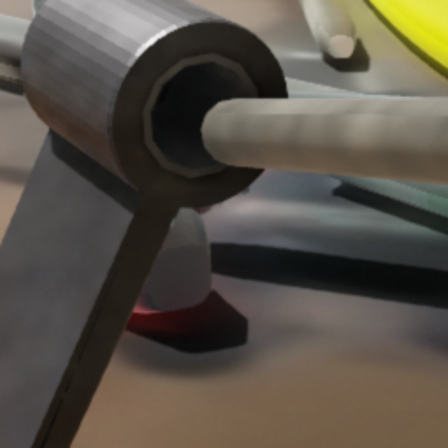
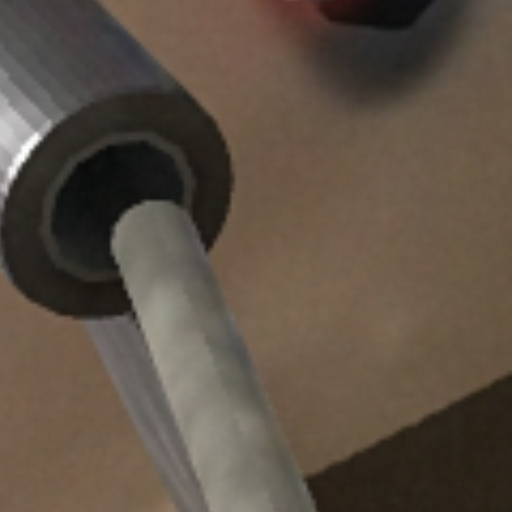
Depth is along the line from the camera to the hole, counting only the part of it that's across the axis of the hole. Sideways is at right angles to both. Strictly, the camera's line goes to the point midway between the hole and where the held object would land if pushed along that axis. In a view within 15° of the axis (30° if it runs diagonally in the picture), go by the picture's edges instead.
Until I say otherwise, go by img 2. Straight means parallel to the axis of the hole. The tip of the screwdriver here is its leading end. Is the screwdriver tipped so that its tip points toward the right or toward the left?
Its tip points toward the right.
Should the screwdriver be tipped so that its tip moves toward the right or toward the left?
Its tip should move toward the left.
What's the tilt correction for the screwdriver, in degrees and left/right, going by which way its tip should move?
9° left
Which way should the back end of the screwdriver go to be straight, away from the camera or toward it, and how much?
Away from the camera, 14 degrees.
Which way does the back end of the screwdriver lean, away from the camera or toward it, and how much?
Toward the camera, 14 degrees.
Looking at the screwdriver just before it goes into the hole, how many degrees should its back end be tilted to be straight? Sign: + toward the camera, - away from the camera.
-14°
